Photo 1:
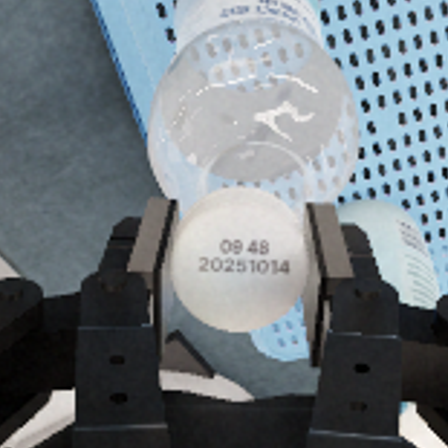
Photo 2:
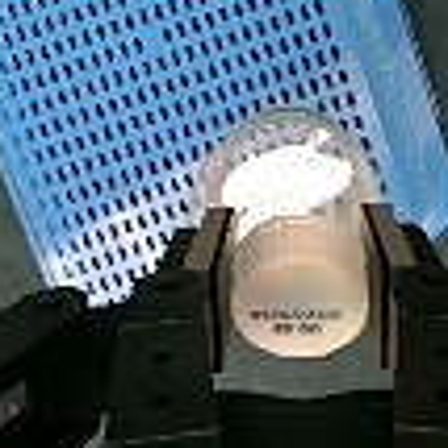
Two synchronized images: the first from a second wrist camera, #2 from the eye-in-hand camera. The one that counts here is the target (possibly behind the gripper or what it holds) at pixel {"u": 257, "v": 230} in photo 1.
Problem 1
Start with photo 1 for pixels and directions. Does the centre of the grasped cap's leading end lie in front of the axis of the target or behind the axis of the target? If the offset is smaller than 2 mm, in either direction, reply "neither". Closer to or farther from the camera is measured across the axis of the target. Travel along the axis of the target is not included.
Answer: neither
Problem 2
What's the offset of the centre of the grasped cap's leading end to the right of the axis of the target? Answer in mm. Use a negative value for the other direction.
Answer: -4.2
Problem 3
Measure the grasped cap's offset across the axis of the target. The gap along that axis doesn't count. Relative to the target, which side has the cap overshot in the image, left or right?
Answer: Left
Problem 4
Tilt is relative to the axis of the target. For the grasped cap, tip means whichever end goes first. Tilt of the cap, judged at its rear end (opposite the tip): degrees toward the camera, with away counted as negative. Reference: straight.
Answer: 24°
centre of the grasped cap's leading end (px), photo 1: [239, 252]
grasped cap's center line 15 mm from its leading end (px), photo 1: [239, 268]
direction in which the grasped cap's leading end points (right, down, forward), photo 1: [0.08, 0.05, 1.00]
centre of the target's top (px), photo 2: [282, 253]
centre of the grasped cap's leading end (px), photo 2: [299, 264]
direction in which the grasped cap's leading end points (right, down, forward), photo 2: [0.00, -0.50, 0.86]
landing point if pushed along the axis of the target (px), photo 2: [299, 254]
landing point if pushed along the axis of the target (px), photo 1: [239, 229]
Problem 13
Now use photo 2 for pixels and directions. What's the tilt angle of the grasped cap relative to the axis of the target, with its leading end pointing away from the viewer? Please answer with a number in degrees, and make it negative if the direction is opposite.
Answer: -24
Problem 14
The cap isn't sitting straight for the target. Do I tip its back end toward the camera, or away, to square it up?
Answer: Toward
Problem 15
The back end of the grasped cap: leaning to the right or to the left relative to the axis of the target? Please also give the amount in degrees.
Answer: right, 2°
